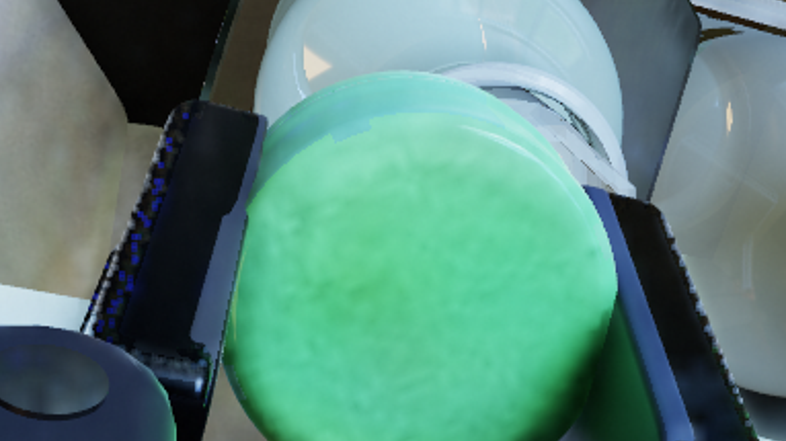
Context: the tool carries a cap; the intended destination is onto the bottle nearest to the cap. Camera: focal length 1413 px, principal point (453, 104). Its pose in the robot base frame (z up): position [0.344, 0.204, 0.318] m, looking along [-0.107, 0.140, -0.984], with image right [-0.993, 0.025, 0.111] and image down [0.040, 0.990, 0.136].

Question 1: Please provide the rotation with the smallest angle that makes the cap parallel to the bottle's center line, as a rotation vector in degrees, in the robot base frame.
[0, 0, 0]
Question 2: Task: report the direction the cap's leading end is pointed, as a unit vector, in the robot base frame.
[0.00, 0.00, -1.00]
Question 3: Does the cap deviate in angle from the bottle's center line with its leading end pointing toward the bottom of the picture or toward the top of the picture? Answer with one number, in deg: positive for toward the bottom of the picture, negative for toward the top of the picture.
0
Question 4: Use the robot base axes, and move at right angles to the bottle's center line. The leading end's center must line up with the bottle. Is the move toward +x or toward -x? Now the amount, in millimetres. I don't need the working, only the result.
-x, 11.2 mm
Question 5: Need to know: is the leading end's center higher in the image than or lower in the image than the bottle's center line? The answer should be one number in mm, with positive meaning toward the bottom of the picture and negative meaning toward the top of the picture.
-3.3
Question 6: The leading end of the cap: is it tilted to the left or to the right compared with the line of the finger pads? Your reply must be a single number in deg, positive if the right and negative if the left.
0
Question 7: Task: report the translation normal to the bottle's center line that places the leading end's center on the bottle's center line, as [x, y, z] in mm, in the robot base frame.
[-11.2, 3.6, 0.0]
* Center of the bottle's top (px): (522, 242)
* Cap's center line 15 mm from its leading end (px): (417, 302)
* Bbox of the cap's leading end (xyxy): [220, 70, 574, 415]
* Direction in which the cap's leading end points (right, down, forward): [-0.11, -0.14, 0.98]
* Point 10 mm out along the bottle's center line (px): (543, 272)
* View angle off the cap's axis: 14°
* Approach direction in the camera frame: [-0.11, -0.14, 0.98]
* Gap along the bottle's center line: 13.9 mm
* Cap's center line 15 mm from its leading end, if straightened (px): (417, 302)
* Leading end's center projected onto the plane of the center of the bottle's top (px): (387, 206)
